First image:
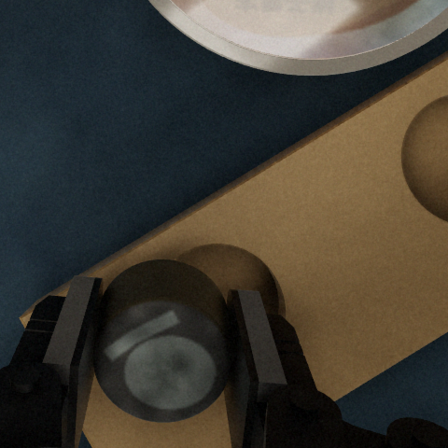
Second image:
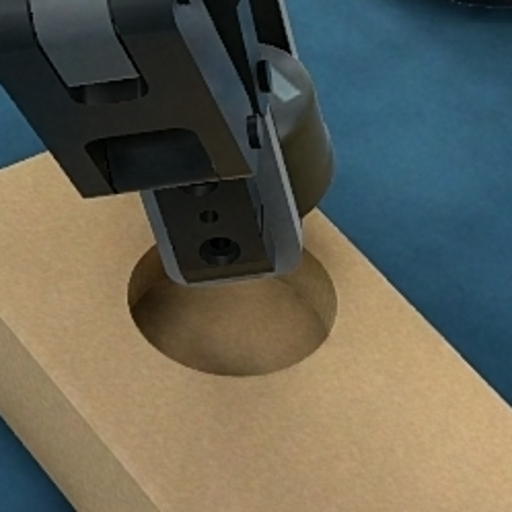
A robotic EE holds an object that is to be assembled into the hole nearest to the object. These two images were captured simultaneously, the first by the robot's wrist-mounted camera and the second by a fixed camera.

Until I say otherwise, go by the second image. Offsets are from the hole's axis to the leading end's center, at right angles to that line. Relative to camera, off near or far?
Far
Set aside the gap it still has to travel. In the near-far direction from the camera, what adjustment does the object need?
Move it nearer the camera.
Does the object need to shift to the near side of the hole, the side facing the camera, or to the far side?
near
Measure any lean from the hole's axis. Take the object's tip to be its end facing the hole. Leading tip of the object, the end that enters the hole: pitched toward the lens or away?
Away
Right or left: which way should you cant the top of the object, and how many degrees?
Right, 17 degrees
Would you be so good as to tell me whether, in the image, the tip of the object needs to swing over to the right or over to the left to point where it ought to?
It needs to swing 17° over to the left.
